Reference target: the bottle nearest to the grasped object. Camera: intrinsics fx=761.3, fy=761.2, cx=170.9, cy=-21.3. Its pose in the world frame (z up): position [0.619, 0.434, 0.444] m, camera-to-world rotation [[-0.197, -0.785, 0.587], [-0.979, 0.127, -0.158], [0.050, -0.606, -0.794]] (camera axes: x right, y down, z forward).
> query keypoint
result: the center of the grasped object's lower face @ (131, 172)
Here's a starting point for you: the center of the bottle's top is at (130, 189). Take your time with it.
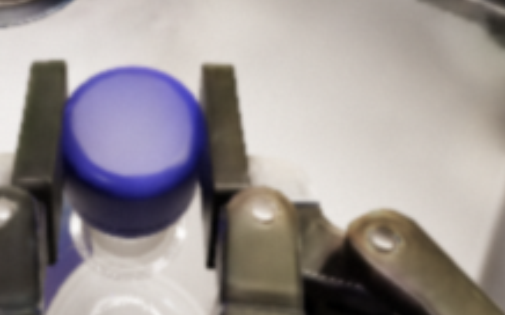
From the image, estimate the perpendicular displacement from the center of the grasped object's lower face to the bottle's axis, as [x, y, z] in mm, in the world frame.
[2.9, -0.5, 0.0]

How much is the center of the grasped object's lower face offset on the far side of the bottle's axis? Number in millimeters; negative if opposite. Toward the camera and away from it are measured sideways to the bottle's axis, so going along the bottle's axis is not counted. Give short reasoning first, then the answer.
Lower end at (131, 172), bottle at (130, 189)
Gap along the axis ≈ 17.0 mm
Pushed straight on, it lands at (130, 201)
Its miss has a component of 12.0 px toward the camera
Scale that way ≈ 4.04 px/mm
Offset = 12.0 / 4.04 = 3.0 mm
Final answer: -3.0

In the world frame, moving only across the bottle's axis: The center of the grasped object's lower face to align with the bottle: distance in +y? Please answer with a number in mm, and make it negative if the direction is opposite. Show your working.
Move right ≈ -0.1 mm, along [-0.18, -0.98, 0.00]
Move away from the camera ≈ 3.0 mm, along [0.98, -0.18, 0.00]
y: -0.1 × -0.98 + 3.0 × -0.18 = -0.4 mm
Final answer: -0.4

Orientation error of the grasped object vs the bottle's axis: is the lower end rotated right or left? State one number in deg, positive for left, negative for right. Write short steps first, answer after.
Lower end at (131, 172)
20 mm back along its center line: (132, 127)
If it were straight, that would be at (131, 132)
The difference has a component of 0.9 px right
At about 5.0 px/mm, that's 0.9 / 5.0 = 0.2 mm
Its back end leans asin(0.2 / 20) = 1° that way, so its lower end points left
Final answer: 1

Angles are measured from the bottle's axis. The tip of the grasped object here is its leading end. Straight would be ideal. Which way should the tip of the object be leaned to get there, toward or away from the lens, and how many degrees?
Away from the lens, 3°

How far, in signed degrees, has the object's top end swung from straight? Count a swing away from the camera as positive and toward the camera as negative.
+3°

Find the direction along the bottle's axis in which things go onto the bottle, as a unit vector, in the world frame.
[0.00, 0.00, -1.00]

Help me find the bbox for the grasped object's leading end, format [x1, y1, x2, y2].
[63, 113, 198, 239]

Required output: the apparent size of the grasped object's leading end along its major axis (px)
136 px

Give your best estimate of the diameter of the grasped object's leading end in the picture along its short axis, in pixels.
125 px

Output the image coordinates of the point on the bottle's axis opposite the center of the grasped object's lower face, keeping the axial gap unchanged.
(130, 160)
